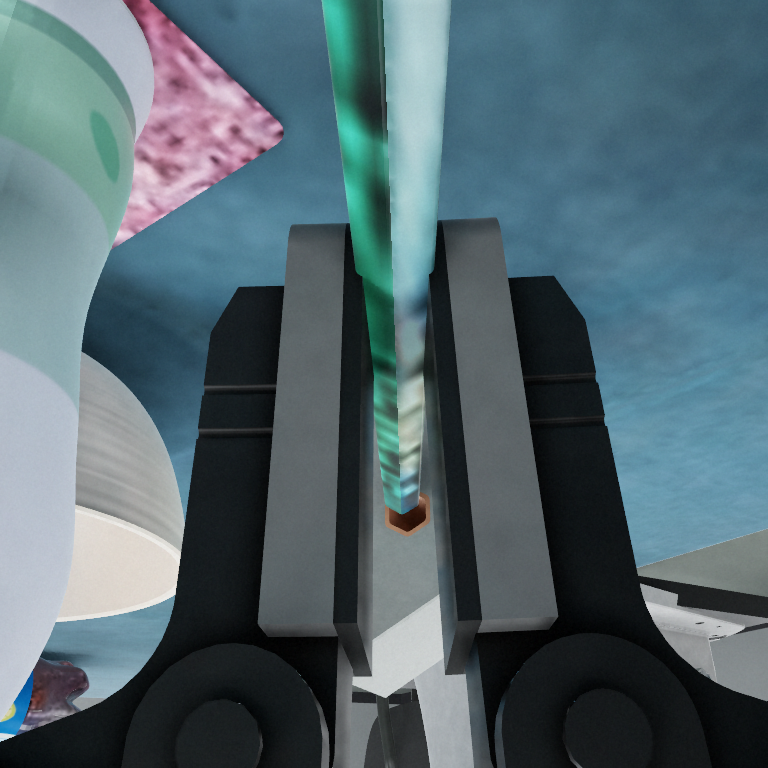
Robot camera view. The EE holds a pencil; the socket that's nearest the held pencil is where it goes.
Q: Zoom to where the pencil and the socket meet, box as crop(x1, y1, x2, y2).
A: crop(320, 390, 470, 540)
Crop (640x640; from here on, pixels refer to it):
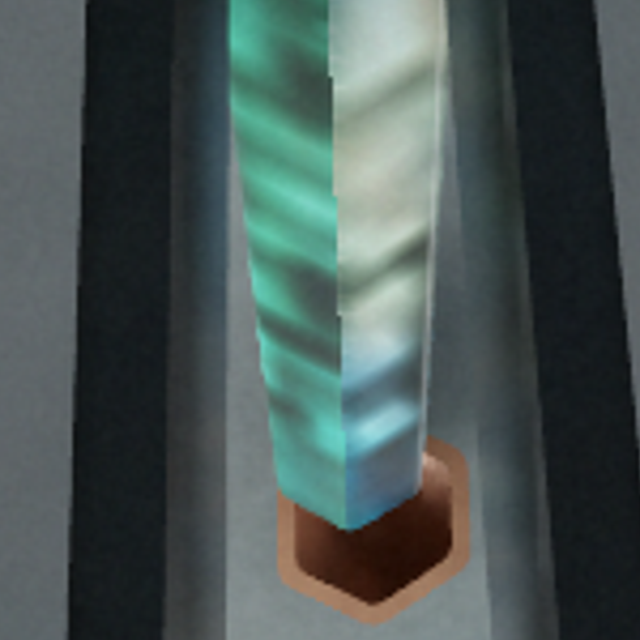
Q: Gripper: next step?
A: Swing the pencil's back end 15° left and 7° toward the top of the picture, pivoting on its leading end. Shift the pencil 2.0 mm toward the bottom of the picture. Then guide it straight in.
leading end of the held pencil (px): (349, 453)
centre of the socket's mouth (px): (372, 517)
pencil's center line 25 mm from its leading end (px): (345, 309)
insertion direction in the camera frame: [0.28, 0.46, 0.84]
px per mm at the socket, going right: 20.5
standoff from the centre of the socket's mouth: 3.4 mm
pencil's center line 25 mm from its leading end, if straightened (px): (186, 243)
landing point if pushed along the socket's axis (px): (367, 476)
